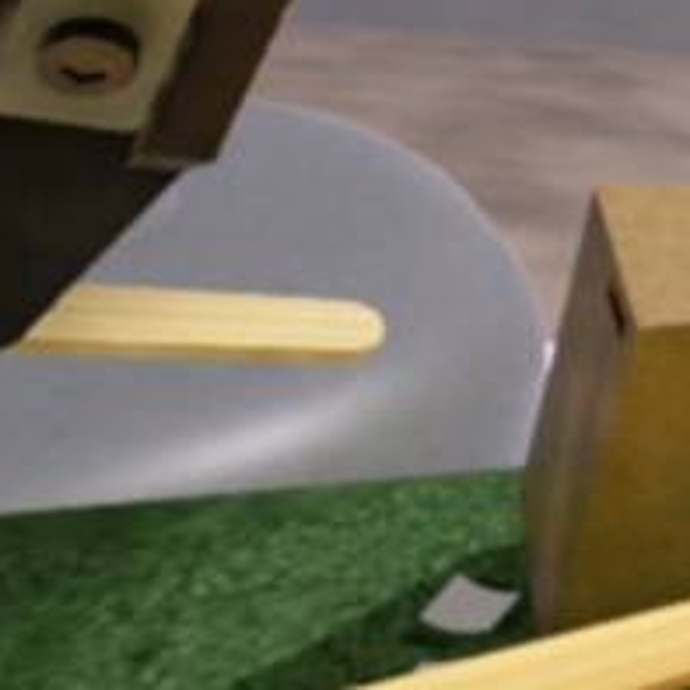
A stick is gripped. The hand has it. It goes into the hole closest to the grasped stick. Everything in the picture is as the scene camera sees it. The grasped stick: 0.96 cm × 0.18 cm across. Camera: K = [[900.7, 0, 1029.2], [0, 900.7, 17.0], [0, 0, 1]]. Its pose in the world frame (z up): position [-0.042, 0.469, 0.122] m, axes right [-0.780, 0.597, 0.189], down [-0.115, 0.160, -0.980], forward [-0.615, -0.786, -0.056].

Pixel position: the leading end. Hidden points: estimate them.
[382, 332]
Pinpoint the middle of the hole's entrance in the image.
[615, 306]
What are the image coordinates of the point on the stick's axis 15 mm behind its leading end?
[226, 325]
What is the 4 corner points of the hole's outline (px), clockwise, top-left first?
[611, 271], [626, 323], [620, 343], [606, 291]
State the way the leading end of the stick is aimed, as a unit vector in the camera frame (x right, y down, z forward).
[0.68, 0.29, 0.68]
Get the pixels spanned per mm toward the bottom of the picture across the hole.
7.5
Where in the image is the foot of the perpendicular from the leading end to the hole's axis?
[384, 324]
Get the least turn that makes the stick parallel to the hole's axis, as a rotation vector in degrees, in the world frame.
[0, 11, -5]
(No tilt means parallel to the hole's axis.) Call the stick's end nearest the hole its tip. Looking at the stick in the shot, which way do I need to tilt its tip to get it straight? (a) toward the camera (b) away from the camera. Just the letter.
a
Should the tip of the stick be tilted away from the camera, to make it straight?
No
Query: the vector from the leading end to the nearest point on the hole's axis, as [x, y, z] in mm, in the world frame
[0.0, 1.2, 1.5]
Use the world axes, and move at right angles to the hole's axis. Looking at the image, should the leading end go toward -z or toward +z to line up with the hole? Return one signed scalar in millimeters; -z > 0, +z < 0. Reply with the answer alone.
-2
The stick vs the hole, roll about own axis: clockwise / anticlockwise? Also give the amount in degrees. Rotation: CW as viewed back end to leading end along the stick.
Anticlockwise, 3°
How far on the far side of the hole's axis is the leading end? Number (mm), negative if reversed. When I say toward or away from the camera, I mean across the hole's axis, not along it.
2
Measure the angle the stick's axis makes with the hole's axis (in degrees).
12°
